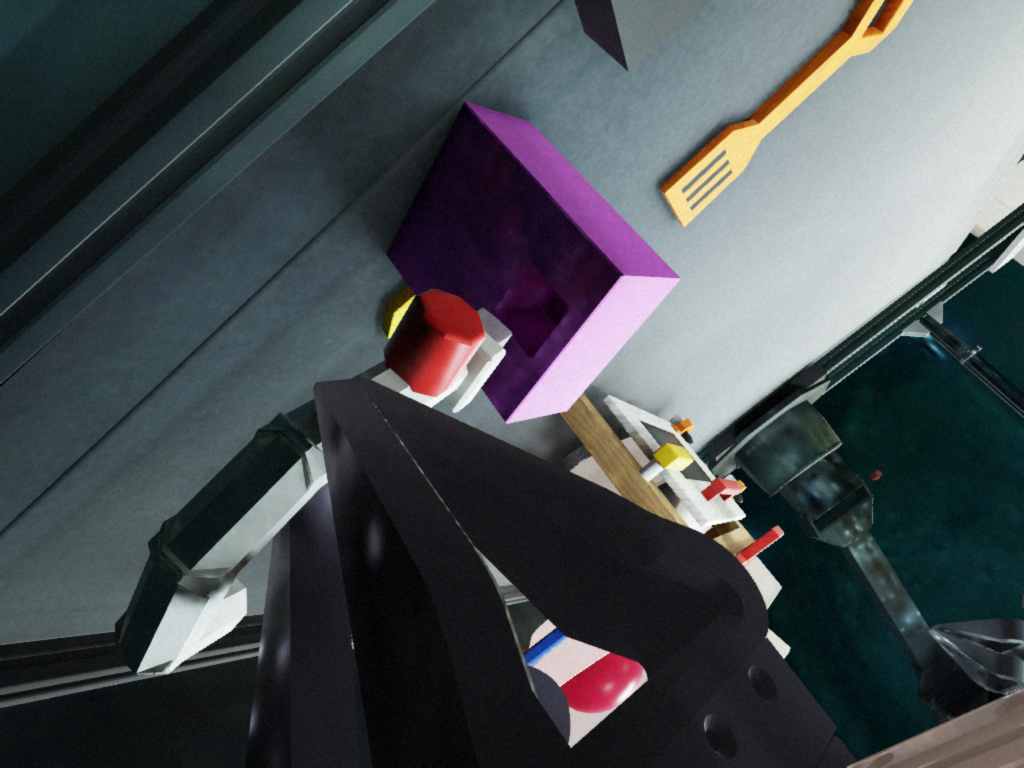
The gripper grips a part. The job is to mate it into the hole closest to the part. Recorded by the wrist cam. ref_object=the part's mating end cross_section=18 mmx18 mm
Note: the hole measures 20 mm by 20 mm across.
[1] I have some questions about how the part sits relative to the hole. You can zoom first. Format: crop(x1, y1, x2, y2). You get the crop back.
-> crop(300, 150, 680, 530)
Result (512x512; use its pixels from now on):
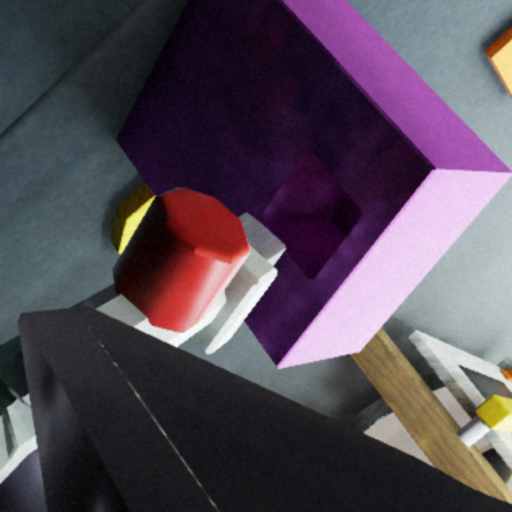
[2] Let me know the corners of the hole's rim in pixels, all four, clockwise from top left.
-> (307, 146), (364, 213), (311, 283), (260, 217)
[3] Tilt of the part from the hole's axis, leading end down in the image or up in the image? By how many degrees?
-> Up, 14°
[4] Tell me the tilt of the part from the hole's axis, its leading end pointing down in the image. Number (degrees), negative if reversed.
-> -14
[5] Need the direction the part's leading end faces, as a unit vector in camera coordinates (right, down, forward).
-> [0.42, -0.35, 0.84]
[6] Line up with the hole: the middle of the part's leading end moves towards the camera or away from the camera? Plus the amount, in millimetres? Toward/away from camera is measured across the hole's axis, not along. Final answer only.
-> Away, 5.3 mm
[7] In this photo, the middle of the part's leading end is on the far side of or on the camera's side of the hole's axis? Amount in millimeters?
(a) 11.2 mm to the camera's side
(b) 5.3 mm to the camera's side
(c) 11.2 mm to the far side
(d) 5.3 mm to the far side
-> b
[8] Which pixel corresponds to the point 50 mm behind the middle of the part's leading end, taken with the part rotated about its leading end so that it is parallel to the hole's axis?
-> (25, 254)
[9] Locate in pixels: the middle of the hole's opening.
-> (309, 215)
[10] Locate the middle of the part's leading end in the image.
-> (262, 242)
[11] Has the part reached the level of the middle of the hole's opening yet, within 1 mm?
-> No
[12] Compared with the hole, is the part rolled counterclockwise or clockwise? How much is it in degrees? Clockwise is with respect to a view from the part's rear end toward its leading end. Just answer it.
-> 0°
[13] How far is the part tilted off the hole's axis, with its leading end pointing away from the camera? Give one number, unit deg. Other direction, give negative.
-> +16
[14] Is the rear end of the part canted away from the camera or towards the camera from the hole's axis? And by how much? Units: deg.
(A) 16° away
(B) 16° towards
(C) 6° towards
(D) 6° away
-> B
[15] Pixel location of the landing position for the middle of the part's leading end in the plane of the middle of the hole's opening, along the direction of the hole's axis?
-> (329, 239)
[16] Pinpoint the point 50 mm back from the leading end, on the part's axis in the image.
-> (104, 342)
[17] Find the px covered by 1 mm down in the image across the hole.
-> 4.8
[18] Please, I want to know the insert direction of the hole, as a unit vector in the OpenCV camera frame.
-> [0.67, -0.10, 0.74]
